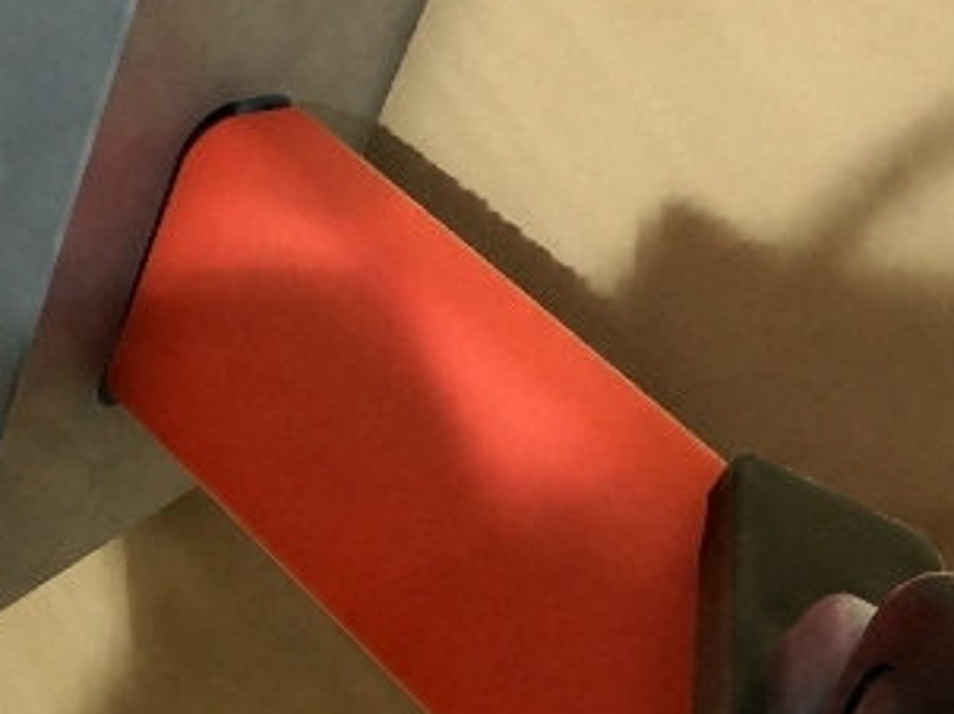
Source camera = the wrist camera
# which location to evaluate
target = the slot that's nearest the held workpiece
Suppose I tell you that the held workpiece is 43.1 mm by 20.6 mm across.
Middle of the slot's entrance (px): (195, 253)
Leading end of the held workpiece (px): (205, 255)
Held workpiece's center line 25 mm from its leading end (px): (344, 382)
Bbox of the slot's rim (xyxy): [97, 93, 292, 406]
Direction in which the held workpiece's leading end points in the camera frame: [-0.72, -0.58, 0.38]
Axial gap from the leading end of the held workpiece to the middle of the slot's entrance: 2 mm
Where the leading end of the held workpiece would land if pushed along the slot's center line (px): (192, 246)
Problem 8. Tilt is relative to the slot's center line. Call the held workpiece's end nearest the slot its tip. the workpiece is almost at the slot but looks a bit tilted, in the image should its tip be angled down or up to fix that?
its tip should be angled down.
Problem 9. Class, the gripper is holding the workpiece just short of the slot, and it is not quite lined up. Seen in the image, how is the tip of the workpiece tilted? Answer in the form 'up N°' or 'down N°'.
up 7°
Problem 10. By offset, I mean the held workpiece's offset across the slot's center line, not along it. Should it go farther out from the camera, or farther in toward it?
Farther out from the camera, 2 mm.
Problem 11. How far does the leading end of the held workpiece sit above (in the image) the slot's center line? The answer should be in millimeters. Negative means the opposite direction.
1
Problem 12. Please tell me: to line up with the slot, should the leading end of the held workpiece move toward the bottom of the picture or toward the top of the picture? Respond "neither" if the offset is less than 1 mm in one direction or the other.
neither
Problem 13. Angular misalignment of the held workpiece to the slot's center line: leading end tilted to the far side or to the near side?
Far side
